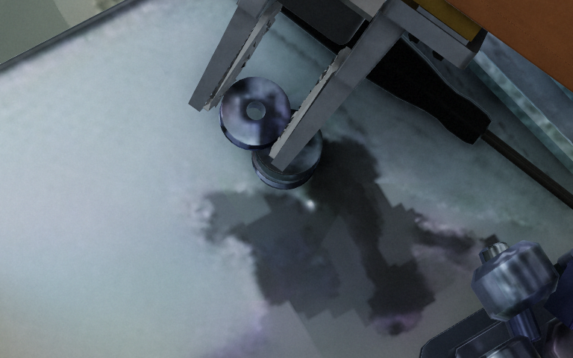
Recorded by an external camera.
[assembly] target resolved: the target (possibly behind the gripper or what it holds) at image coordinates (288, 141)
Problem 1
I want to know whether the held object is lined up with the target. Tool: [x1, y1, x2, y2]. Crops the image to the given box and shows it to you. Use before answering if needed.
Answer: [130, 20, 340, 230]
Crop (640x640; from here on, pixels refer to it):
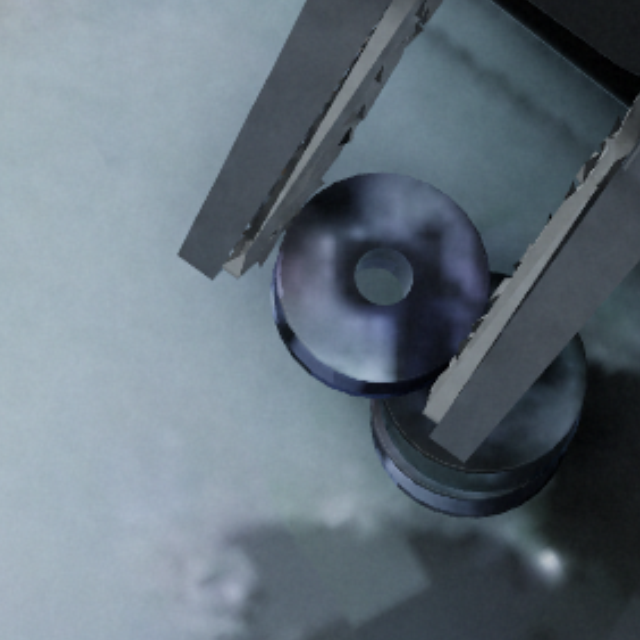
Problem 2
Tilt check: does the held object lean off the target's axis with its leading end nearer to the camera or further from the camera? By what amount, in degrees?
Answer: 4 degrees further
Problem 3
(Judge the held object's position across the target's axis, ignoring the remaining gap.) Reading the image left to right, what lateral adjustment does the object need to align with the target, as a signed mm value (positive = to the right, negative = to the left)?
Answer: +12 mm
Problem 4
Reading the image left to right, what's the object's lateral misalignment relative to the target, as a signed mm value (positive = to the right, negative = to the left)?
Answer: -12 mm
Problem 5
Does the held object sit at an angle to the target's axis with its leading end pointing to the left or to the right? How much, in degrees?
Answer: 6 degrees left
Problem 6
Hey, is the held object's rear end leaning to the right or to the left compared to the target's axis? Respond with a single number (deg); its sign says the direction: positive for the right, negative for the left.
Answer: 6
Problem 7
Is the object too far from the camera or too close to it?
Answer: Too far from the camera, by 7 mm.
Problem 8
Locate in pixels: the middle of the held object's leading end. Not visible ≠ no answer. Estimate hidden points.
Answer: (375, 295)
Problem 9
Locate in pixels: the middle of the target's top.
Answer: (483, 371)
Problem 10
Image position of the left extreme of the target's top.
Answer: (377, 366)
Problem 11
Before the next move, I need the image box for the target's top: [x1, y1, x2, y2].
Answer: [378, 270, 587, 472]
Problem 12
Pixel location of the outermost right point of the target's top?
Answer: (588, 375)
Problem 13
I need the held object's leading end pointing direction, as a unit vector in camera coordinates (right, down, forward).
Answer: [-0.13, 0.17, 0.98]
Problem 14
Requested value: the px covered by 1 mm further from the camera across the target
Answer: 9.3
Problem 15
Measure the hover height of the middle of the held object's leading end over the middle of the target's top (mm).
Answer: 2
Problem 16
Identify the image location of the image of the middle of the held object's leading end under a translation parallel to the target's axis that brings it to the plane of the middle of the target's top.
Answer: (375, 302)
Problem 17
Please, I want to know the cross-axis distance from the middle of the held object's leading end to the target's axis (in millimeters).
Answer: 14
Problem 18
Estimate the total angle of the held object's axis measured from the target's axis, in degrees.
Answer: 7
